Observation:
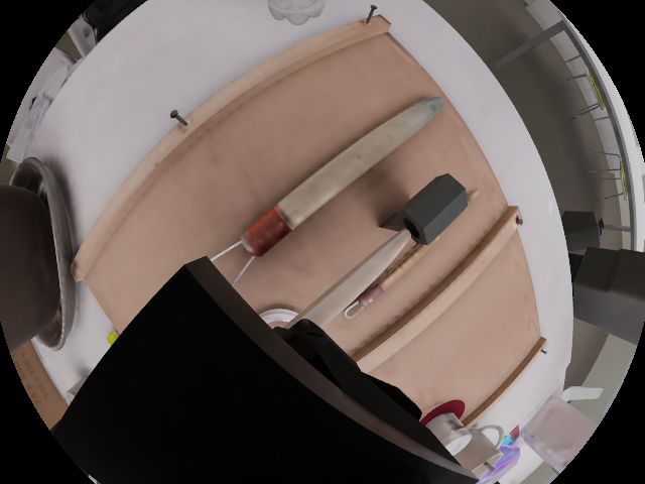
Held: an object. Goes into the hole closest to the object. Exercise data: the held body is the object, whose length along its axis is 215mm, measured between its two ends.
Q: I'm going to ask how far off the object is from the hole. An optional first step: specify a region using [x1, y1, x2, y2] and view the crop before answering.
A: [350, 200, 460, 310]
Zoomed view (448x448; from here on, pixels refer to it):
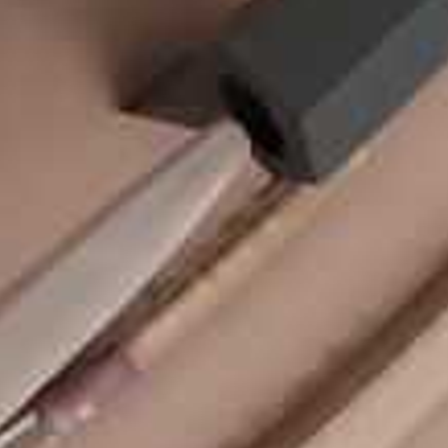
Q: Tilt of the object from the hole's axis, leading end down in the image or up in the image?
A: Up
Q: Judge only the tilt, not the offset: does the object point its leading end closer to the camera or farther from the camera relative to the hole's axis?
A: Farther
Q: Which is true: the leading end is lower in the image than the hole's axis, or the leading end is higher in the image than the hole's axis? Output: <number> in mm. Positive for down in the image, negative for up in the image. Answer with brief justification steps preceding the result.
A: Leading end at (238, 132), hole at (251, 117)
Gap along the axis ≈ 3.0 mm
Pushed straight in, it lands at (252, 119)
Its miss has a component of 2.6 px down in the image
Scale that way ≈ 6.66 px/mm
Offset = 2.6 / 6.66 = 0.4 mm
=> +0.4
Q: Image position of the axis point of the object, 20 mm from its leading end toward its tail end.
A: (149, 220)
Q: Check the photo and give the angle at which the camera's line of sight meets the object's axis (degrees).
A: 63
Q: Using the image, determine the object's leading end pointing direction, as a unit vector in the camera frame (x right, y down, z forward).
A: [0.75, -0.64, 0.16]
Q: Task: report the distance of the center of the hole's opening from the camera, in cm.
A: 14.2 cm
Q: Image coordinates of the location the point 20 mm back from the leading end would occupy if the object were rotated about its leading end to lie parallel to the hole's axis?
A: (140, 217)
